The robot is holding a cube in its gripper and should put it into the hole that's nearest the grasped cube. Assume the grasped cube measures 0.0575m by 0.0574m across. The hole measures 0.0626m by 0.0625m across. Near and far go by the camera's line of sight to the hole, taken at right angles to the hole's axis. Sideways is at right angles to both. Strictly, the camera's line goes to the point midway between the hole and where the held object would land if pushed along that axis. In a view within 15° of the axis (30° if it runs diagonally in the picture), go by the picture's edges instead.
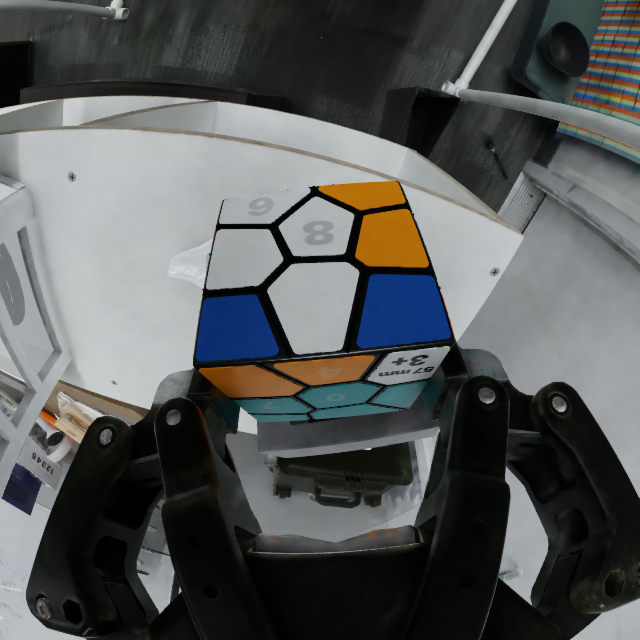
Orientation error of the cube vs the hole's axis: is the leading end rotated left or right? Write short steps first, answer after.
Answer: Leading end at (327, 348)
50 mm back along its center line: (317, 269)
If it were straight, that would be at (283, 276)
The difference has a component of 32.1 px right
At about 3.73 px/mm, that's 32.1 / 3.73 = 8.6 mm
Its tail end leans asin(8.6 / 50) = 10° that way, so its leading end points left
Final answer: Left
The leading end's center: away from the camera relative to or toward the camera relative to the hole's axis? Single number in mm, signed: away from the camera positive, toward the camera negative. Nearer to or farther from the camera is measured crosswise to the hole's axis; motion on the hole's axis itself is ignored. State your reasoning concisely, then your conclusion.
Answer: Leading end at (327, 348), hole at (342, 359)
Gap along the axis ≈ 39.4 mm
Pushed straight in, it lands at (345, 378)
Its miss has a component of 17.7 px toward the camera
Scale that way ≈ 1.76 px/mm
Offset = 17.7 / 1.76 = 10.1 mm
Final answer: -10.1
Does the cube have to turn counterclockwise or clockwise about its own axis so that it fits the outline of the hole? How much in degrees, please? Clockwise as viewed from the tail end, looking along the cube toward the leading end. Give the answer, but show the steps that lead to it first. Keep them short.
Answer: Across its leading end, its midline runs from (258, 354) to (397, 341)
Matched to the hole, that would run from (258, 356) to (397, 340)
So it's rolled about 1° clockwise
Final answer: Counterclockwise, 1 degree
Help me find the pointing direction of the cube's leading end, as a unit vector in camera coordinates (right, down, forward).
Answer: [0.08, 0.50, 0.86]
